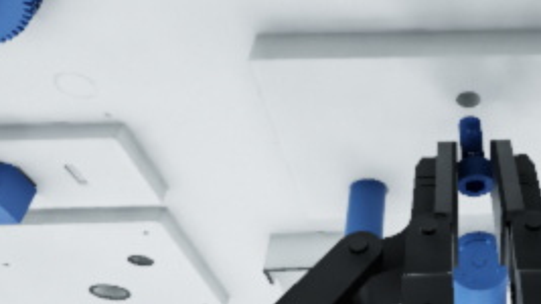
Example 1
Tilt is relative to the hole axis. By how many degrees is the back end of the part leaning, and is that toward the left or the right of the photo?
3°, toward the right.
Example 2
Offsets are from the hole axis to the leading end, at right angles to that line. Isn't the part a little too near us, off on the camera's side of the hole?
No
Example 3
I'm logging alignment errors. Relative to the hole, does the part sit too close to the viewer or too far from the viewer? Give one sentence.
It sits too far from the viewer.
